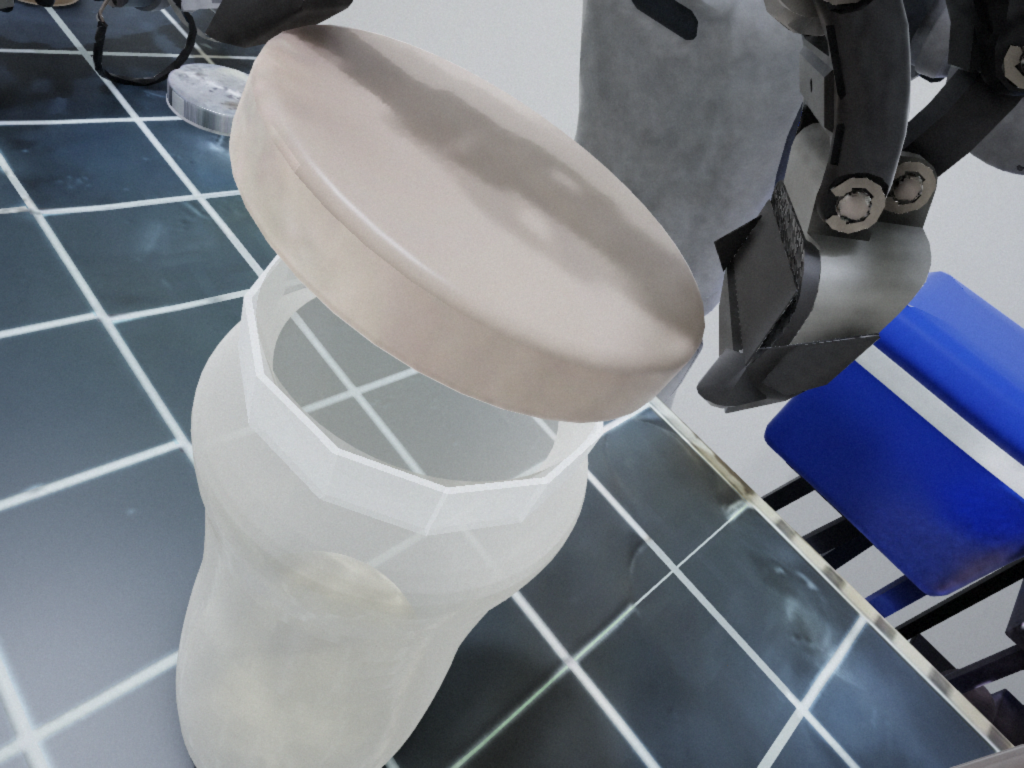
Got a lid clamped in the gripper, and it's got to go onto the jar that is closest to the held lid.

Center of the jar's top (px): x=441, y=336
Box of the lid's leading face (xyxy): [227, 94, 658, 426]
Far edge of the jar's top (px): x=478, y=244
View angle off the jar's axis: 50°
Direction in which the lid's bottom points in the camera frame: [-0.52, 0.64, 0.56]
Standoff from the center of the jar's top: 10 mm
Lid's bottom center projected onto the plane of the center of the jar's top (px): x=459, y=275
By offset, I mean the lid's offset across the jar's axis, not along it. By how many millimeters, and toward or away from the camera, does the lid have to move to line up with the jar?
23 mm toward the camera.
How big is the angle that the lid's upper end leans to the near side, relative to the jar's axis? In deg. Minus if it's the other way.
-5
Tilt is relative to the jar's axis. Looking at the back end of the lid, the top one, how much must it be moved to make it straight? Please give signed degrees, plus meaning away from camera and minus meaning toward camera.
-5°
